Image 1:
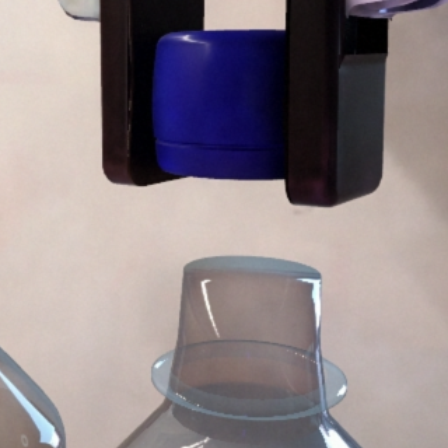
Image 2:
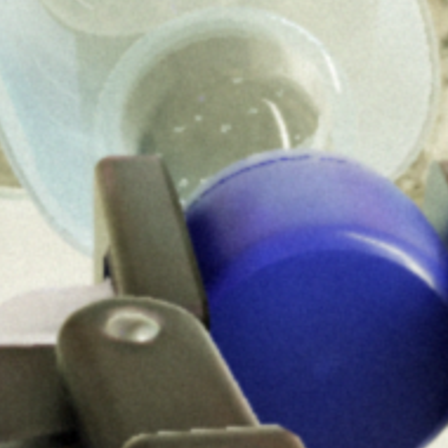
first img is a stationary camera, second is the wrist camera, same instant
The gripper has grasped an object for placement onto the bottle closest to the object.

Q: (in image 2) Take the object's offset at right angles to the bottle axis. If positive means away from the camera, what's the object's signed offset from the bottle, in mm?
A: +2.3 mm
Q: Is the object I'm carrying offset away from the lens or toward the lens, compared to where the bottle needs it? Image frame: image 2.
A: It's offset away from the lens.
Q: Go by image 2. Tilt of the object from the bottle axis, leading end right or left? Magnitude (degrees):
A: 1° left
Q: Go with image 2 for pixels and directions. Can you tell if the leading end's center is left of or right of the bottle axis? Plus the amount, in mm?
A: 2.4 mm right
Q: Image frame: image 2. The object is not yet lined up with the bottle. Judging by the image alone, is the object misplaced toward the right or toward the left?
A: Toward the right
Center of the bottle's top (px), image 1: [251, 271]
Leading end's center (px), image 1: [243, 169]
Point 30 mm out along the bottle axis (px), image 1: [259, 87]
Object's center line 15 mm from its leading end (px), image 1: [246, 76]
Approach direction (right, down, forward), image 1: [-0.01, 0.97, 0.23]
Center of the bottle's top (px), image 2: [243, 192]
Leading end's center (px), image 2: [289, 268]
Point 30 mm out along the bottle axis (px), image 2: [279, 315]
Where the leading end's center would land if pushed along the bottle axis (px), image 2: [268, 203]
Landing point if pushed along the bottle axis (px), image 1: [239, 266]
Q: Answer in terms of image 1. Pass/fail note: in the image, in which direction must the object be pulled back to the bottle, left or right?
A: Right
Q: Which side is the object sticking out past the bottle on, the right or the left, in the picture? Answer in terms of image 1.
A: left
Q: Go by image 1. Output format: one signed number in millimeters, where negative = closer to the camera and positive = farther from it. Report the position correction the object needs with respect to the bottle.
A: -2.7
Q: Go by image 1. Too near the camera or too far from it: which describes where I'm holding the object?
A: Too far from it.
